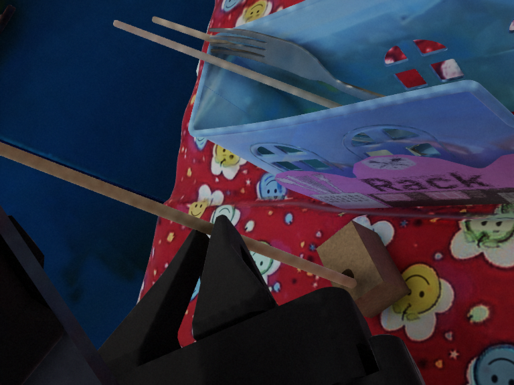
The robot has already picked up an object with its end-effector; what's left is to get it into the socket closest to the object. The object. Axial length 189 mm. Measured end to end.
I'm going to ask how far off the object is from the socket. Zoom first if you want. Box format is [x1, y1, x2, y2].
[310, 230, 410, 330]
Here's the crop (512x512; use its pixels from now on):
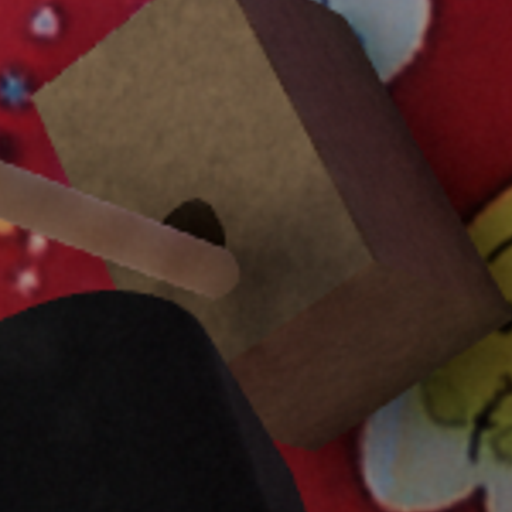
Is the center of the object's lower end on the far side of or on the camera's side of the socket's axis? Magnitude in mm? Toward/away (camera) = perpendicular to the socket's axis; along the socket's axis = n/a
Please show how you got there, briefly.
Leading end at (221, 274), socket at (189, 240)
Gap along the axis ≈ 2.1 mm
Pushed straight in, it lands at (233, 278)
Its miss has a component of 53.5 px towards the camera
Scale that way ≈ 8.01 px/mm
Offset = 53.5 / 8.01 = 6.7 mm
Answer: camera's side, 6.7 mm
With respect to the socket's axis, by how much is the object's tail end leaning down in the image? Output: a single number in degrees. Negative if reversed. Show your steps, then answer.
Leading end at (221, 274)
30 mm back along its center line: (46, 207)
If it were straight, that would be at (44, 210)
The difference has a component of 3.2 px up in the image
At about 10.61 px/mm, that's 3.2 / 10.61 = 0.3 mm
Its tail end leans asin(0.3 / 30) = 1° that way, so its leading end points down in the image
Answer: -1
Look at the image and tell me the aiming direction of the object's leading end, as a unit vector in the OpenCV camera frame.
[0.68, 0.34, 0.65]
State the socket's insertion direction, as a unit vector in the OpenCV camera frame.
[0.69, 0.33, 0.64]
